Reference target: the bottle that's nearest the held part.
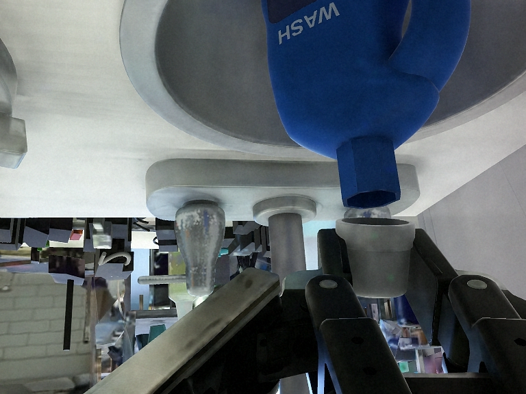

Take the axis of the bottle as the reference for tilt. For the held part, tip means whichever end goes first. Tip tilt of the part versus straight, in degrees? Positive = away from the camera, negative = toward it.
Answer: -22°

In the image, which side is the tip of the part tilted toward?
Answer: Right

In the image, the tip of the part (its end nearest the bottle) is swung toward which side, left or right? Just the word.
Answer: right

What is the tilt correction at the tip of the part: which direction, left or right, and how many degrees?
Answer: Left, 10°
